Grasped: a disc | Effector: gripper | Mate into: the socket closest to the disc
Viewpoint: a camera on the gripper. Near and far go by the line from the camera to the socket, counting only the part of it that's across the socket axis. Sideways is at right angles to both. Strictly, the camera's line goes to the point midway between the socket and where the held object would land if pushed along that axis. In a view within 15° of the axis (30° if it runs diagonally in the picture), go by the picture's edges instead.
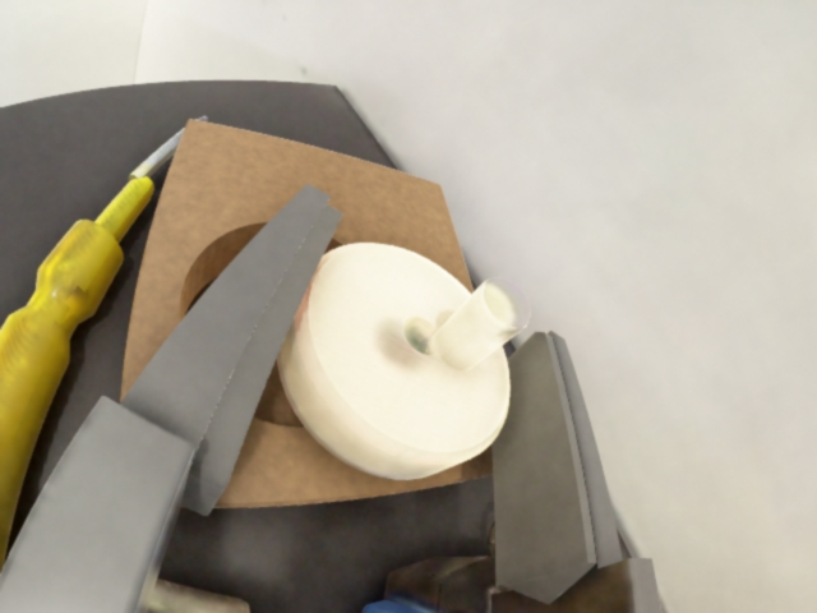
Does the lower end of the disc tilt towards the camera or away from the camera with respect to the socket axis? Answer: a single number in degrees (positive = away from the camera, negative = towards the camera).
-6

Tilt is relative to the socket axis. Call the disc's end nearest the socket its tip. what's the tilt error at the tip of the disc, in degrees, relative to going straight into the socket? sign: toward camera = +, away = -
+6°

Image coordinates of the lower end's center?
(384, 369)

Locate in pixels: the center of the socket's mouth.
(295, 312)

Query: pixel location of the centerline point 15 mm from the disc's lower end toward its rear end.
(432, 326)

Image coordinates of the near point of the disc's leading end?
(325, 454)

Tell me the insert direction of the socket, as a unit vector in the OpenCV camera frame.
[-0.50, 0.48, 0.72]

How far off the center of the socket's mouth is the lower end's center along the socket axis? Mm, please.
3 mm

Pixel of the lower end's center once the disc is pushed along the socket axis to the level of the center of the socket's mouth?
(376, 375)

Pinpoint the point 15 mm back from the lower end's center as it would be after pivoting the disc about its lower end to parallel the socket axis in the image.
(430, 334)
